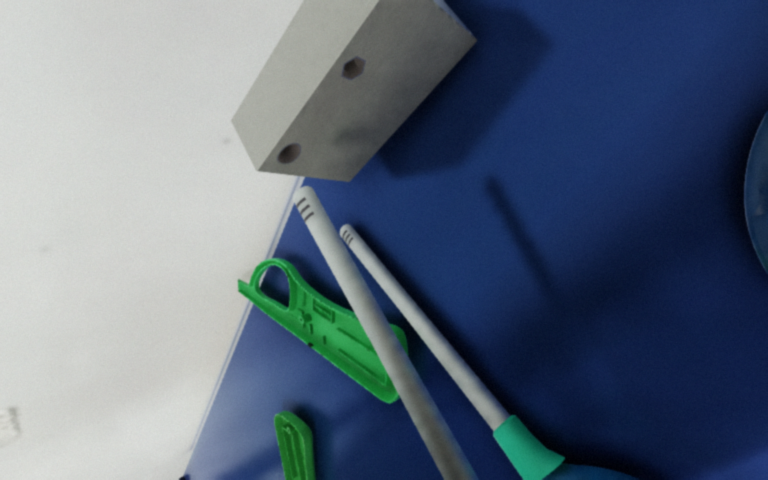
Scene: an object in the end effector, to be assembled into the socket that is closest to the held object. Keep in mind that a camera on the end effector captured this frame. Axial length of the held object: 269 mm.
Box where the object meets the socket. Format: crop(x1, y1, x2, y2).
crop(190, 110, 380, 300)
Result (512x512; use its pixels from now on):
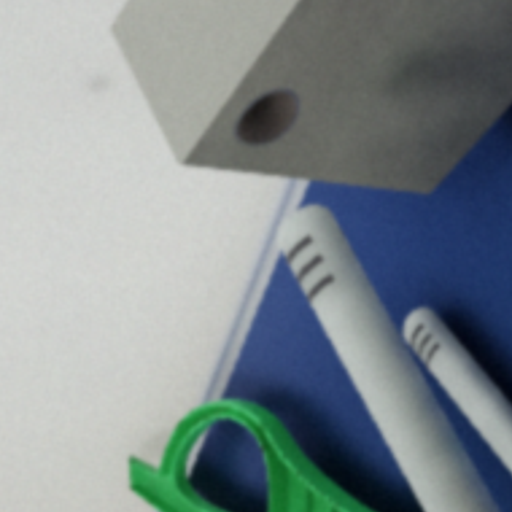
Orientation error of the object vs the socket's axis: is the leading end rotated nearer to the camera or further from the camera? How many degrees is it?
6.6° nearer
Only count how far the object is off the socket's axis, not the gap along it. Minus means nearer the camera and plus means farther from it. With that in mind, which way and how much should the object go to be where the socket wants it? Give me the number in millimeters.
+4.9 mm
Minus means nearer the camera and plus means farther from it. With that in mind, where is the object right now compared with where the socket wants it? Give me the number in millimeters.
-4.9 mm
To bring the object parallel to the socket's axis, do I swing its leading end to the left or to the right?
right
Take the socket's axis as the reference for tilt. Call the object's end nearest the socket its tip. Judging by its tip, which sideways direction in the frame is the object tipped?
Left
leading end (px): [300, 218]
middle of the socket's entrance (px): [268, 118]
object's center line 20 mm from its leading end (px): [383, 360]
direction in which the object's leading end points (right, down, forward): [-0.52, -0.83, 0.21]
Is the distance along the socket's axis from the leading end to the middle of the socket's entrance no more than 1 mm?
no
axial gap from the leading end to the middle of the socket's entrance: 17.9 mm
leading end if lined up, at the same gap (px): [328, 227]
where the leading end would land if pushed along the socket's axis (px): [239, 106]
